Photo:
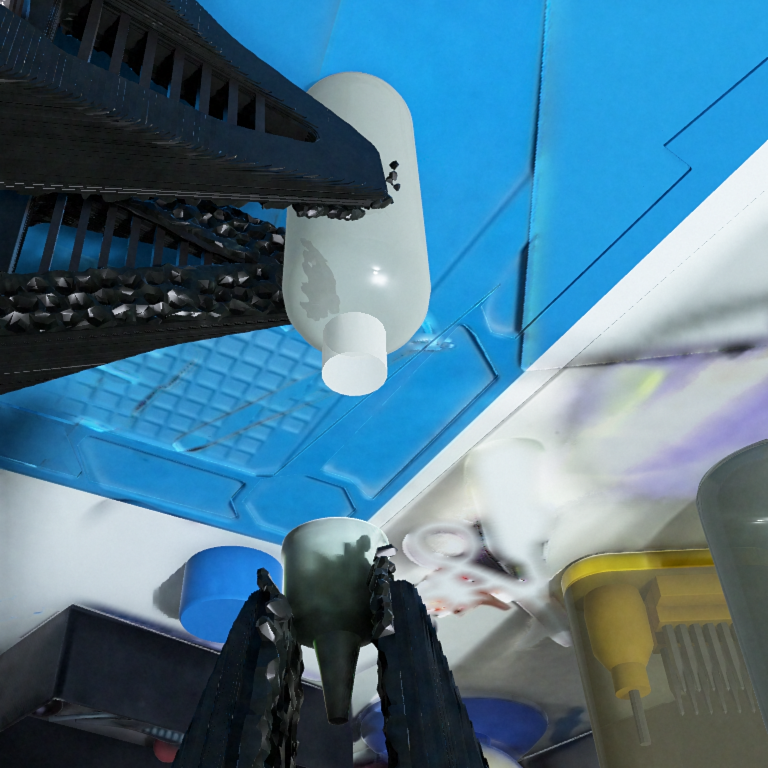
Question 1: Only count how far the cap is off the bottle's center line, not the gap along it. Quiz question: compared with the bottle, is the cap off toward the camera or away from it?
Toward it

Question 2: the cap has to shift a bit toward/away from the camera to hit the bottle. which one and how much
away, 1.9 mm

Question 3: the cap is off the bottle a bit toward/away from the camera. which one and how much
toward, 1.9 mm

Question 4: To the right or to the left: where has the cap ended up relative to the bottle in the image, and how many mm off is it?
To the left, 3.0 mm

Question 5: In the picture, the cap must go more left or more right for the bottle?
More right
